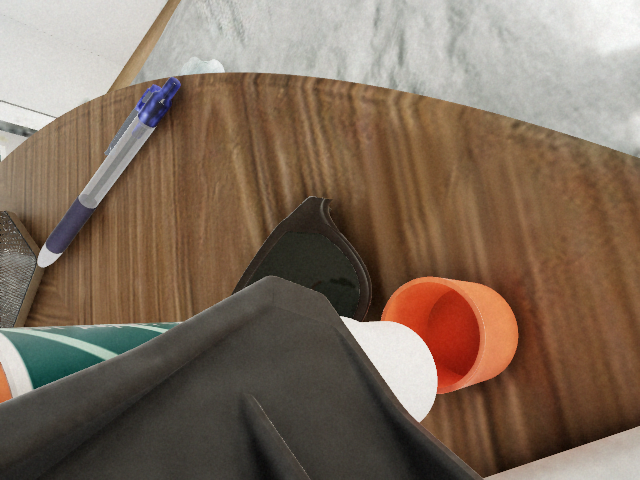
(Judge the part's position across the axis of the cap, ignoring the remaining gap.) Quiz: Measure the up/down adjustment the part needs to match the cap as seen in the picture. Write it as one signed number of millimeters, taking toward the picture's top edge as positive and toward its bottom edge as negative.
+7.6 mm
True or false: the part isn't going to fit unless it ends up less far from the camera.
True
